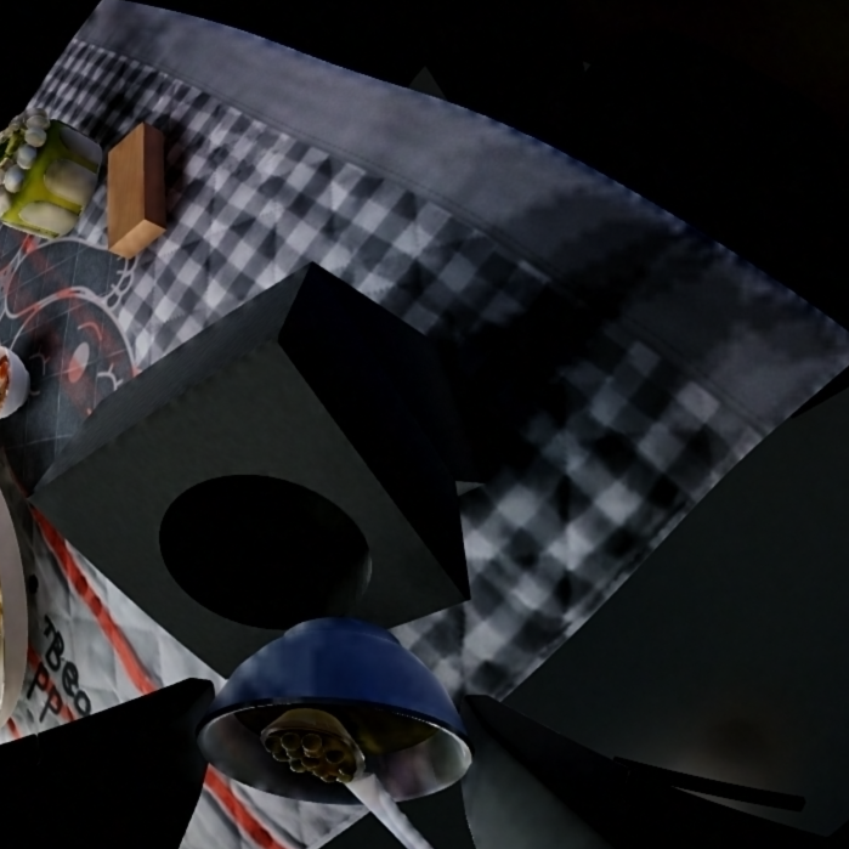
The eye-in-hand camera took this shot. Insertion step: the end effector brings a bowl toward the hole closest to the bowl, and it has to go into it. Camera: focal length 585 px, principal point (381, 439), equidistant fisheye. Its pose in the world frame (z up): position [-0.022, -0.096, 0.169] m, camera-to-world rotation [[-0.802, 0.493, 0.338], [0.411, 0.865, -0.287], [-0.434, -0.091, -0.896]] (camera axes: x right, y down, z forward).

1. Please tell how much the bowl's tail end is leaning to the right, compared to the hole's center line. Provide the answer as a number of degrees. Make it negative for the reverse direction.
+1

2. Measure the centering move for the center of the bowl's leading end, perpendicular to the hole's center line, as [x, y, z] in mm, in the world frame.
[12.1, -7.7, 7.7]

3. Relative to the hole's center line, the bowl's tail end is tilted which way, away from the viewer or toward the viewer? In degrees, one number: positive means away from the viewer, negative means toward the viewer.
+3

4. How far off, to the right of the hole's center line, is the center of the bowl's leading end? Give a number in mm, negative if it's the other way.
+16.2

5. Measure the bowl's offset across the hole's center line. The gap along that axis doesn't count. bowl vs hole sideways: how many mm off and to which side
16.2 mm, right

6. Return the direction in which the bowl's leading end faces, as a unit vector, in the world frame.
[-0.03, -0.74, -0.67]

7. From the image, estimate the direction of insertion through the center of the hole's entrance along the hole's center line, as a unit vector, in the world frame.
[0.00, -0.71, -0.71]
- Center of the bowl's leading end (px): (341, 653)
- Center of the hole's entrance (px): (263, 562)
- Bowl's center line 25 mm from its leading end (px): (331, 793)
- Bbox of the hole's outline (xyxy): [159, 474, 371, 629]
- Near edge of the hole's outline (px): (271, 477)
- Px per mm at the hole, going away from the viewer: 3.6
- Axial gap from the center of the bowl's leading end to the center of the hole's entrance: 19.5 mm
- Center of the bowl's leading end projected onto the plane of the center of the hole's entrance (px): (348, 570)
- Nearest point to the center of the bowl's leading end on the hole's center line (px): (244, 642)
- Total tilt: 3 degrees
